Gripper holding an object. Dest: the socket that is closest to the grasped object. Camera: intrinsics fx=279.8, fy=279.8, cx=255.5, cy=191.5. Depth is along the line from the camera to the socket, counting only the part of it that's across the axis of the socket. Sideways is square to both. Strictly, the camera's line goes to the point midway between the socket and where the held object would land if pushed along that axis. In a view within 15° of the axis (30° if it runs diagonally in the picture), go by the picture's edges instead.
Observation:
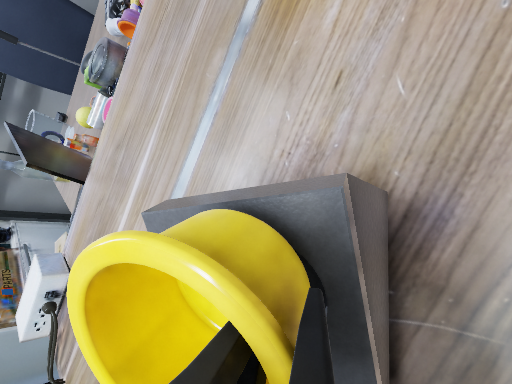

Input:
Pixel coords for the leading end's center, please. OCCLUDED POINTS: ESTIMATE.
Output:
(237, 278)

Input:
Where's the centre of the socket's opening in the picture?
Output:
(256, 295)

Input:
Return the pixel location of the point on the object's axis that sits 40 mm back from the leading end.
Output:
(179, 349)

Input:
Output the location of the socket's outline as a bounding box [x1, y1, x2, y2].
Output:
[195, 231, 326, 351]

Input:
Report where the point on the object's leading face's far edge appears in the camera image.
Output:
(212, 321)

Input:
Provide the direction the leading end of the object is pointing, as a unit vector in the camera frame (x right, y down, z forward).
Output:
[0.40, -0.31, 0.86]

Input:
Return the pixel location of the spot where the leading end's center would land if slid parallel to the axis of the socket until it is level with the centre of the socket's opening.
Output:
(248, 261)

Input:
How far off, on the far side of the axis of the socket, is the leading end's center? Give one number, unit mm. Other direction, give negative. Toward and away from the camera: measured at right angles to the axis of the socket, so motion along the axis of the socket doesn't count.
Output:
-14.9

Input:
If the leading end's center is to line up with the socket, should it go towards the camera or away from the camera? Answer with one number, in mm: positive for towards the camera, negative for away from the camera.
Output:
-14.9

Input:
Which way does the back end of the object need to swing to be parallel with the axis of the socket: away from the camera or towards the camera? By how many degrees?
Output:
towards, 2 degrees

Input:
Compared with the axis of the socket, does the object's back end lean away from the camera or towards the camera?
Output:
away

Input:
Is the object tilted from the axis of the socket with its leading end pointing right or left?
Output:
right

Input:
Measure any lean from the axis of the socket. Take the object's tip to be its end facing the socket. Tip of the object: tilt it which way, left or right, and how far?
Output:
3° to the left

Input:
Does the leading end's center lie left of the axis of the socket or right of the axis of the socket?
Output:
left

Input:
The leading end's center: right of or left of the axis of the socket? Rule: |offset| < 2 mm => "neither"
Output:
left
